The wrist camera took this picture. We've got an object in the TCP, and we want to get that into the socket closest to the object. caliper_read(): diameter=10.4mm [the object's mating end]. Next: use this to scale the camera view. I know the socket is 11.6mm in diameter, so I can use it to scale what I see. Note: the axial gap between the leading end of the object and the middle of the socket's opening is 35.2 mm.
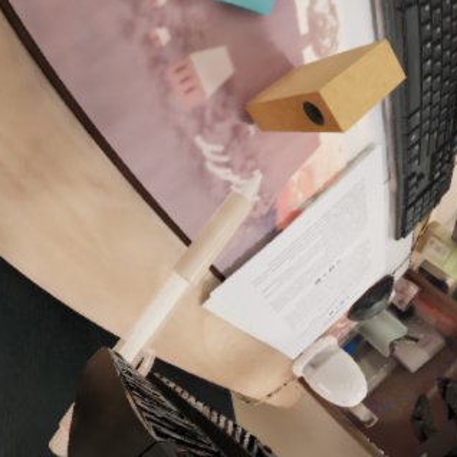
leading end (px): (260, 174)
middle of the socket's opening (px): (313, 113)
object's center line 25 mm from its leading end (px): (225, 222)
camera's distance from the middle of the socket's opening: 14.5 cm
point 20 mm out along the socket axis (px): (279, 141)
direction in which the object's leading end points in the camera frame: [0.52, -0.72, 0.47]
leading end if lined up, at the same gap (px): (252, 164)
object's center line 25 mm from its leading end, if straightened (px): (213, 215)
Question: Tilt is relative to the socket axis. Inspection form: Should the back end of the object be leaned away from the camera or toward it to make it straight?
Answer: The back end should be leaned 16.0° away from the camera.
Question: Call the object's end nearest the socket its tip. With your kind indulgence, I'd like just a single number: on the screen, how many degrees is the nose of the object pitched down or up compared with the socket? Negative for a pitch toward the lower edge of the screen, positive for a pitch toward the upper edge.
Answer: +10.7°
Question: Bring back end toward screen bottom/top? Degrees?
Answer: Toward screen top, 10.7°
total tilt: 19.2°
